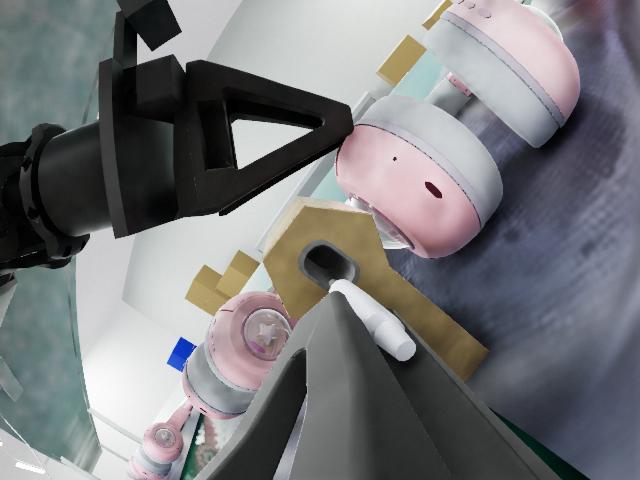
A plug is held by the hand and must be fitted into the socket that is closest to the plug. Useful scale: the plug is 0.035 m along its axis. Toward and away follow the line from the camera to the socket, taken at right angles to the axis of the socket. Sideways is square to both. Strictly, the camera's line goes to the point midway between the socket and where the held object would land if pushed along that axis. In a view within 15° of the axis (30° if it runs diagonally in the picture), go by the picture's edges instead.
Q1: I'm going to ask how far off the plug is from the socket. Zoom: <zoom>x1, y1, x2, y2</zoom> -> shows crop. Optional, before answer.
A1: <zoom>240, 220, 480, 460</zoom>
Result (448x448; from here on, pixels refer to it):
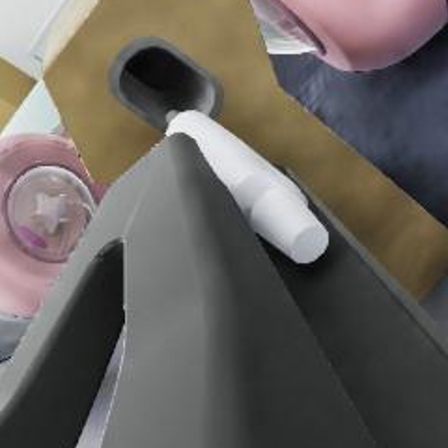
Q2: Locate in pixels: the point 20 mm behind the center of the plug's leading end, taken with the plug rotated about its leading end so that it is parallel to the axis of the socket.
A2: (222, 192)
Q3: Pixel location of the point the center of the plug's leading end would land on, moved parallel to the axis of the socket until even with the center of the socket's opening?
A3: (185, 121)
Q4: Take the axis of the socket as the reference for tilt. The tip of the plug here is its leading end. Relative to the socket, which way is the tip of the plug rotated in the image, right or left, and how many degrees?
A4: Left, 7.7 degrees
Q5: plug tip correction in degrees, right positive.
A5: 7.7
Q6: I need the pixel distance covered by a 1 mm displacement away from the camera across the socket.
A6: 6.5
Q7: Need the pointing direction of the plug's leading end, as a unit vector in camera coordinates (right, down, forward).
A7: [-0.25, -0.15, 0.96]
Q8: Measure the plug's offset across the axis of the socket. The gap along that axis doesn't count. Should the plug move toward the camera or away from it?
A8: toward
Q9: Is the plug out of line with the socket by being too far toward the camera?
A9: No
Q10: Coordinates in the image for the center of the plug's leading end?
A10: (188, 128)
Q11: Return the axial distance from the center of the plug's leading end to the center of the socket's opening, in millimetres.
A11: 3
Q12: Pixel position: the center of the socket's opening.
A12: (167, 90)
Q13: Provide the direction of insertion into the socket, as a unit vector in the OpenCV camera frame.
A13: [-0.12, -0.20, 0.97]
